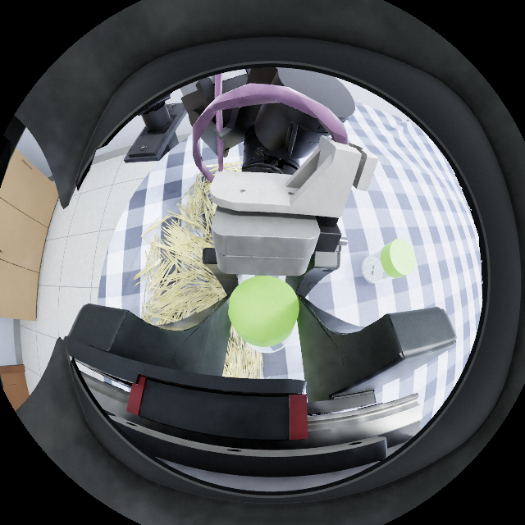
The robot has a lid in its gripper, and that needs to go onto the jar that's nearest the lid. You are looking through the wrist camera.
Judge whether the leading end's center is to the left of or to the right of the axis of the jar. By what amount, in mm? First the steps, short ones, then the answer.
Leading end at (264, 316), jar at (268, 326)
Gap along the axis ≈ 9.8 mm
Pushed straight on, it lands at (263, 316)
Its miss has a component of 5.2 px to the left
Scale that way ≈ 1.2 px/mm
Offset = 5.2 / 1.2 = 4.3 mm
Final answer: left, 4.3 mm

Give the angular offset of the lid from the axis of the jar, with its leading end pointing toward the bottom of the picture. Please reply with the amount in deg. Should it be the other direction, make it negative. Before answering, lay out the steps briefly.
Leading end at (264, 316)
20 mm back along its center line: (263, 306)
If it were straight, that would be at (266, 316)
The difference has a component of 10.2 px toward the top of the picture
At about 1.44 px/mm, that's 10.2 / 1.44 = 7.1 mm
Its rear end leans asin(7.1 / 20) = 21° that way, so its leading end points toward the bottom of the picture
Final answer: 21

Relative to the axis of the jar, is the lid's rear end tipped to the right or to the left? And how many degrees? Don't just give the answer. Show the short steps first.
Leading end at (264, 316)
20 mm back along its center line: (263, 306)
If it were straight, that would be at (266, 316)
The difference has a component of 2.9 px to the left
At about 1.45 px/mm, that's 2.9 / 1.45 = 2.0 mm
Its rear end leans asin(2.0 / 20) = 6° that way, so its leading end points to the right
Final answer: left, 6°

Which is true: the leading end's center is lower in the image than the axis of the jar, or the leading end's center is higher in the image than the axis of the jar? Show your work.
Leading end at (264, 316), jar at (268, 326)
Gap along the axis ≈ 9.8 mm
Pushed straight on, it lands at (263, 316)
Its miss has a component of 10.3 px toward the top of the picture
Scale that way ≈ 1.18 px/mm
Offset = 10.3 / 1.18 = 8.7 mm
Final answer: higher
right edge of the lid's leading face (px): (295, 314)
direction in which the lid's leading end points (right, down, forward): [0.04, 0.58, 0.81]
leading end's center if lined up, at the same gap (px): (269, 327)
